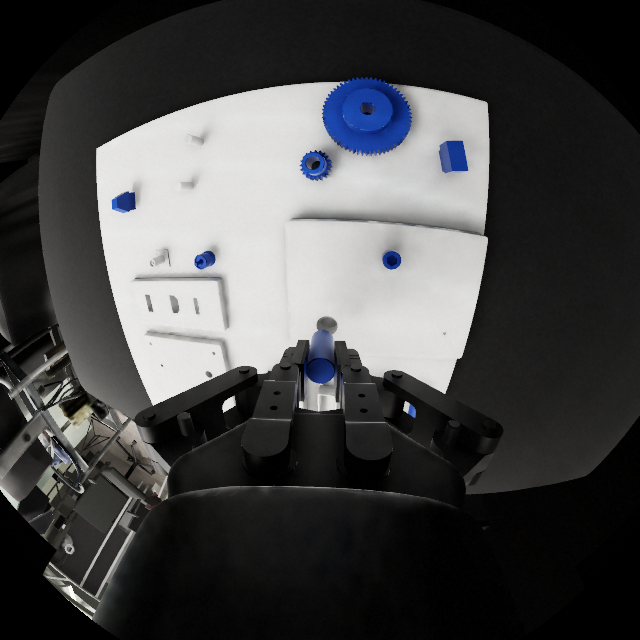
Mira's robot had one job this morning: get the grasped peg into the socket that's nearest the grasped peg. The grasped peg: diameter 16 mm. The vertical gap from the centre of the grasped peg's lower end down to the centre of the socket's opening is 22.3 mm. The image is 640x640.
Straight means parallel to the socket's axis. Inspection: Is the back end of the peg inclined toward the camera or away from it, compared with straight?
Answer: The back end is inclined 11° toward the camera.

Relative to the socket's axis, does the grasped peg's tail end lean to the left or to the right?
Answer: Right

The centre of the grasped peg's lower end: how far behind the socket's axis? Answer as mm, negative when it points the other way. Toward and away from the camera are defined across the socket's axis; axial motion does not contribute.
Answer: 0.4

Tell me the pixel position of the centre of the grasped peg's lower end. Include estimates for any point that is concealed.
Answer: [322, 340]

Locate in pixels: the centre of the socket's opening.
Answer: [327, 325]

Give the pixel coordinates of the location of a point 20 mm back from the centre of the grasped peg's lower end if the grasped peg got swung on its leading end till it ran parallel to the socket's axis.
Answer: [318, 355]

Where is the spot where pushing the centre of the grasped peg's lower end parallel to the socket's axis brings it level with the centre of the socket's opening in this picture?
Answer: [326, 326]
